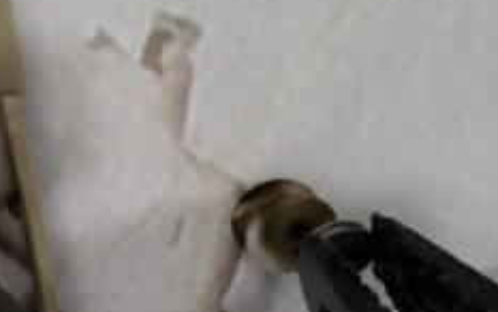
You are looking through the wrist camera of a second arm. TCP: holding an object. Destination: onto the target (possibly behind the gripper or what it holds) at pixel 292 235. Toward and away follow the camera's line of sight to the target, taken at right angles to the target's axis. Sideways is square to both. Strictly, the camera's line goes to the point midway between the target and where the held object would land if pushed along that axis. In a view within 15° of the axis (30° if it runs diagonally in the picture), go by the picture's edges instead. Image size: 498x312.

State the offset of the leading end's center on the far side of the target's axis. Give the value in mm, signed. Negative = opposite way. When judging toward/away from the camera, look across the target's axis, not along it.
+5.7

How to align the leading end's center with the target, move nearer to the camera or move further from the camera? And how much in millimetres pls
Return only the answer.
5.7 mm nearer

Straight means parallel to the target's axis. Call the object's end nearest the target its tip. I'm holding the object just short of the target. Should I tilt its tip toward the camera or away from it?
Away from the camera.

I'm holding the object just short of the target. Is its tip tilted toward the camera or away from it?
Toward the camera.

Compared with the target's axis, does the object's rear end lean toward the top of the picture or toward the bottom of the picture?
Down

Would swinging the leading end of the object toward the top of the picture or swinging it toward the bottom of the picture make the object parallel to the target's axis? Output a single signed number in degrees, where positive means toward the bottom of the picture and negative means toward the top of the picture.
+5
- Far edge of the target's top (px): [320, 261]
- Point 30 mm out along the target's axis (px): [367, 308]
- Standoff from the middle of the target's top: 4.5 mm
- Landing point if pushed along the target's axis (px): [323, 234]
